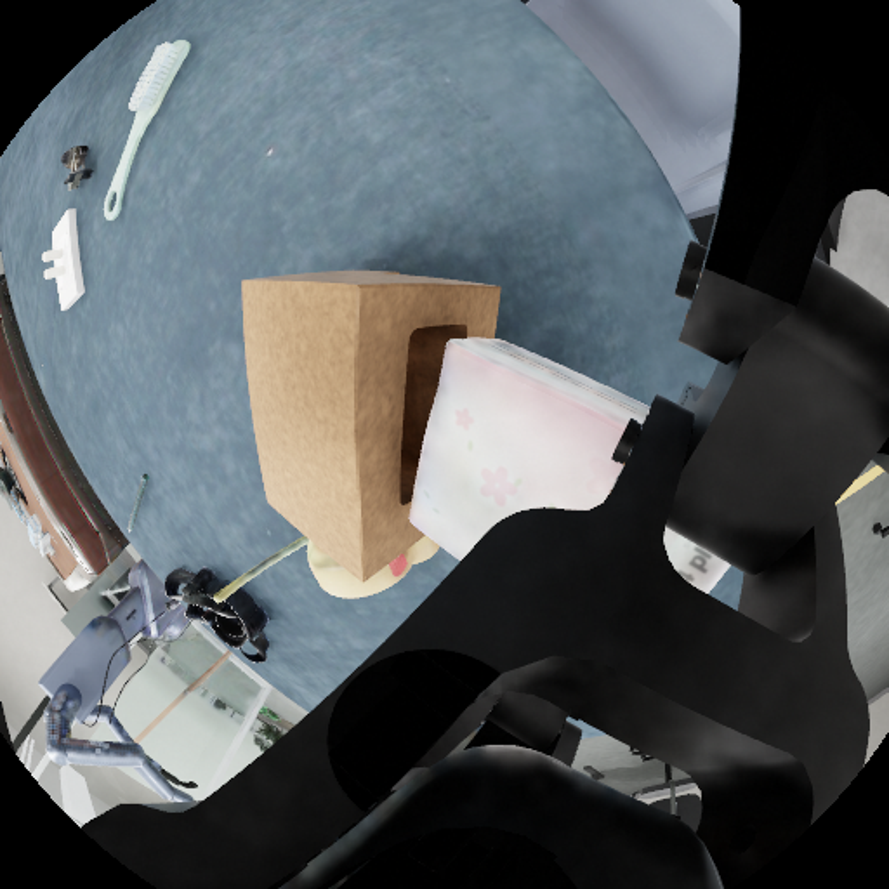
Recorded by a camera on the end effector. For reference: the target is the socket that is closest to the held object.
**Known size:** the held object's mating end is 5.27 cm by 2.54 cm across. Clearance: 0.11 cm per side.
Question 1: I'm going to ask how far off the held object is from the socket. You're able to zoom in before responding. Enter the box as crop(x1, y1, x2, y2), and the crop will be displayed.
crop(280, 190, 820, 730)
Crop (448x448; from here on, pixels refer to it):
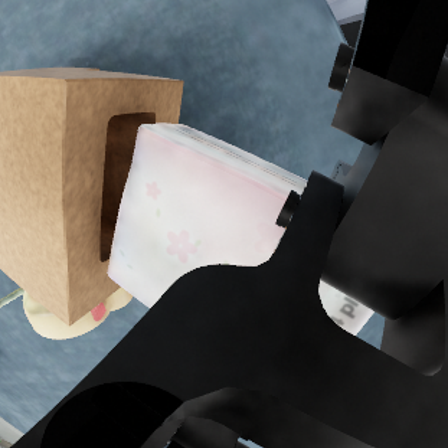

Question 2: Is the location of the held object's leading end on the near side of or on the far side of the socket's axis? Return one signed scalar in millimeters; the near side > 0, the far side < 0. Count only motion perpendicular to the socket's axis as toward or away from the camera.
7

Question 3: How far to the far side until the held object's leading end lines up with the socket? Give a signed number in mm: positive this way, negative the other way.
7

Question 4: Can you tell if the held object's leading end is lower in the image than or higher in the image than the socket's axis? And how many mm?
Lower, 2 mm

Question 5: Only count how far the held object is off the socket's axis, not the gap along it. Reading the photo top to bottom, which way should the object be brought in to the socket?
Toward the top

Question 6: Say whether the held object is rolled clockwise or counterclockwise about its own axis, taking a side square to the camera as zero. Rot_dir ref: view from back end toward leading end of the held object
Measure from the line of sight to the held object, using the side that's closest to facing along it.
Counterclockwise

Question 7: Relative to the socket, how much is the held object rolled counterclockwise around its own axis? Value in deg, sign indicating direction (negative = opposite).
-3

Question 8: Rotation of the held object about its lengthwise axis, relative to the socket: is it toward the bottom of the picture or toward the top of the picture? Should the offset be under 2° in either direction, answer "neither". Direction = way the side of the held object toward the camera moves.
Up

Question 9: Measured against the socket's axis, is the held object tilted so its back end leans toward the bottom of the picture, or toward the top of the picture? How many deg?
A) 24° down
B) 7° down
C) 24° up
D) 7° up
B

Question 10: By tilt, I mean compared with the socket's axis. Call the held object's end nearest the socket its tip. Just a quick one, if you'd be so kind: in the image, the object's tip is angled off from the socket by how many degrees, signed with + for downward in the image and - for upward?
-7°

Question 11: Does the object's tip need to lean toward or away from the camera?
It needs to lean away from the camera.

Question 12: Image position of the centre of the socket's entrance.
(127, 188)

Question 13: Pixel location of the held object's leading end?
(139, 198)

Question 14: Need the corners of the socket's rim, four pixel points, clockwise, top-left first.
(106, 116), (156, 109), (142, 237), (99, 266)

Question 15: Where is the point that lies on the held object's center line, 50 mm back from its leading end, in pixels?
(281, 281)

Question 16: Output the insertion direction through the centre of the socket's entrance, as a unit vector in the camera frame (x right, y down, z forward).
[-0.80, -0.34, 0.49]

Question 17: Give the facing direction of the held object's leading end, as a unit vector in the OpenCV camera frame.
[-0.76, -0.46, 0.45]

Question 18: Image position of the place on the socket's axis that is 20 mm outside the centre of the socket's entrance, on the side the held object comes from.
(175, 207)

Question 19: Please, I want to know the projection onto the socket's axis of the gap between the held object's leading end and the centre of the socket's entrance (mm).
10 mm

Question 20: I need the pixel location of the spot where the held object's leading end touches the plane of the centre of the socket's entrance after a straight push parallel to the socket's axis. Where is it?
(115, 188)

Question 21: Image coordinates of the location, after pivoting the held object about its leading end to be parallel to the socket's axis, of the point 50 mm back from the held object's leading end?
(291, 261)

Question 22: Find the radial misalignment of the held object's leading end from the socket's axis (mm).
7 mm
